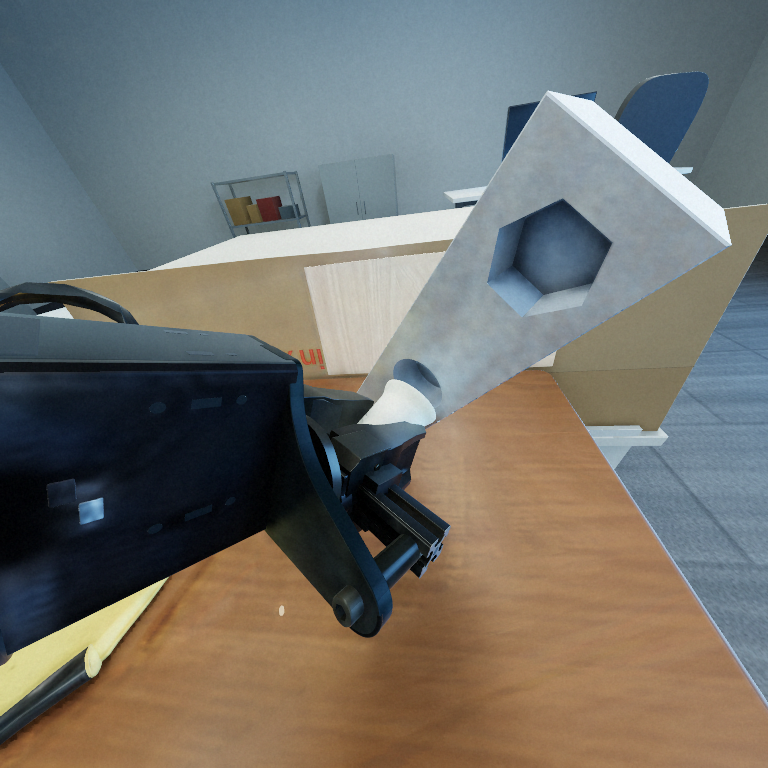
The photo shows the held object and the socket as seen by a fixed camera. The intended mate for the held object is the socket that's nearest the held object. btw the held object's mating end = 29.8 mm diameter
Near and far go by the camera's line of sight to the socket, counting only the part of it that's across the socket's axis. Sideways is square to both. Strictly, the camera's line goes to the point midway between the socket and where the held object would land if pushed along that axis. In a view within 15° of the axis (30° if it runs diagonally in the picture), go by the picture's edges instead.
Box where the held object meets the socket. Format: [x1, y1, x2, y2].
[360, 290, 500, 430]
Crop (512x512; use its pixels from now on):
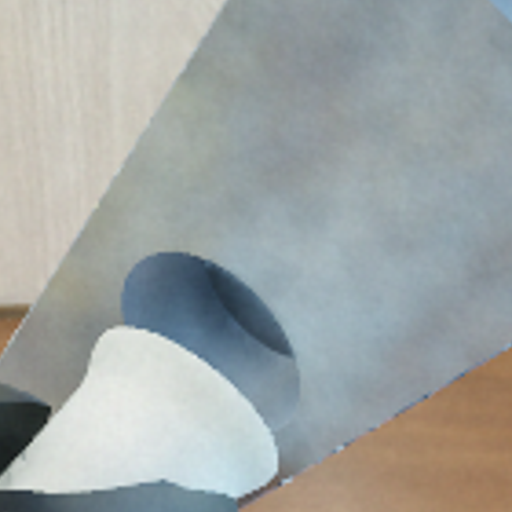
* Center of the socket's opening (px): [205, 348]
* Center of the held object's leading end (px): [184, 406]
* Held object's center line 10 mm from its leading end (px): [141, 460]
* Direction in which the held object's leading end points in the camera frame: [0.62, -0.69, 0.38]
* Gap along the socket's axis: 9.8 mm
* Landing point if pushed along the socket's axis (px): [226, 367]
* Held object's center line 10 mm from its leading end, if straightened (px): [138, 449]
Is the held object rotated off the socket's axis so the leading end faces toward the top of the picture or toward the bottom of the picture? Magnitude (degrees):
Up, 7°
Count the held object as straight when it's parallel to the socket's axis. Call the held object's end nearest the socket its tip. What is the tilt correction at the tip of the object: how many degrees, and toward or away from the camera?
11° away from the camera
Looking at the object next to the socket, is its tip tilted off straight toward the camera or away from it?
Its tip is tilted off toward the camera.
